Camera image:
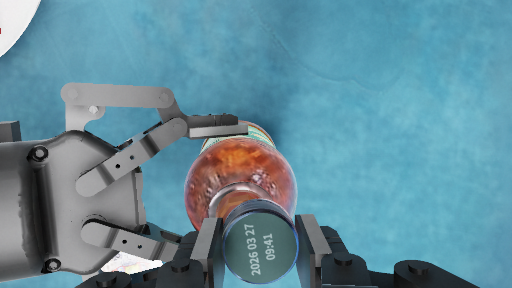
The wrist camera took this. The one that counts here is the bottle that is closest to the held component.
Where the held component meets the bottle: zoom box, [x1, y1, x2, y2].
[210, 158, 340, 288]
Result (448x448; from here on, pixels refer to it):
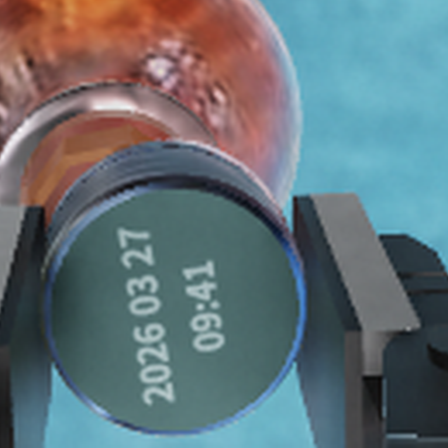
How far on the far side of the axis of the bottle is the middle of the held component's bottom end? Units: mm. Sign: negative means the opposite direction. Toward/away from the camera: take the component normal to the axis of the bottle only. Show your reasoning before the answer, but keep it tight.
Leading end at (168, 261), bottle at (114, 230)
Gap along the axis ≈ 20.7 mm
Pushed straight on, it lands at (160, 206)
Its miss has a component of 19.7 px towards the camera
Scale that way ≈ 7.5 px/mm
Offset = 19.7 / 7.5 = 2.6 mm
=> -2.6
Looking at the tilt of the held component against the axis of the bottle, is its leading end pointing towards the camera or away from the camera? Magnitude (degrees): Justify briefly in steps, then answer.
Leading end at (168, 261)
10 mm back along its center line: (172, 292)
If it were straight, that would be at (172, 294)
The difference has a component of 1.9 px towards the camera
At about 8.96 px/mm, that's 1.9 / 8.96 = 0.2 mm
Its rear end leans asin(0.2 / 10) = 1° that way, so its leading end points away from the camera
=> 1° away
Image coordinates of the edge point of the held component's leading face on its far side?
(178, 381)
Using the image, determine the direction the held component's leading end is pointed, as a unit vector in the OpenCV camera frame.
[-0.04, -0.10, 0.99]
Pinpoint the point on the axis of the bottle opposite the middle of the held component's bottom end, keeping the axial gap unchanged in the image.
(116, 289)
